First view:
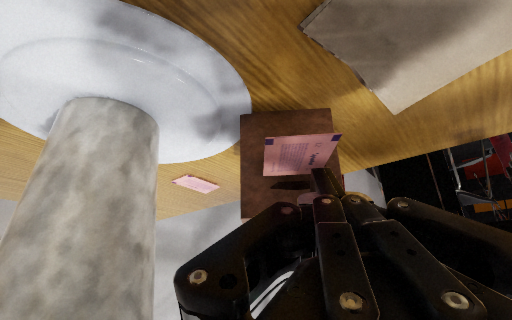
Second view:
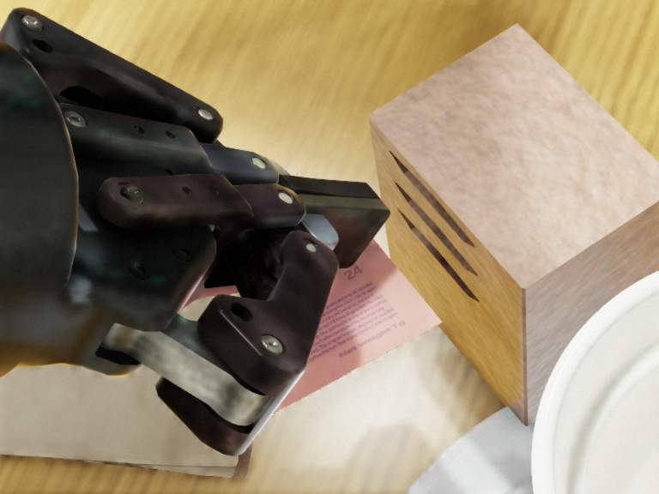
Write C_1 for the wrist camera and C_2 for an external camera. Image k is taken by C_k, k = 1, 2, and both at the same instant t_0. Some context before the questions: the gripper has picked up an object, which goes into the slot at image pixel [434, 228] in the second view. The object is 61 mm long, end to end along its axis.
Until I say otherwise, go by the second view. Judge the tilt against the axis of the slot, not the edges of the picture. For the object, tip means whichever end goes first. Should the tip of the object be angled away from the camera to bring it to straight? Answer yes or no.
no
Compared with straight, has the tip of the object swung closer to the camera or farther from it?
farther
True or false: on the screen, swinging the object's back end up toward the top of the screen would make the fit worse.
True
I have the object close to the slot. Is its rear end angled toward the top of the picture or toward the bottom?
Top
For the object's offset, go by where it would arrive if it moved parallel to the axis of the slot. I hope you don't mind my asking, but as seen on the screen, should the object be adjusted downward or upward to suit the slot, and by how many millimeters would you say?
Upward, 6.2 mm
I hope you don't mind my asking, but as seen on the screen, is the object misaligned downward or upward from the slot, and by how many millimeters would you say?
Downward, 6.2 mm
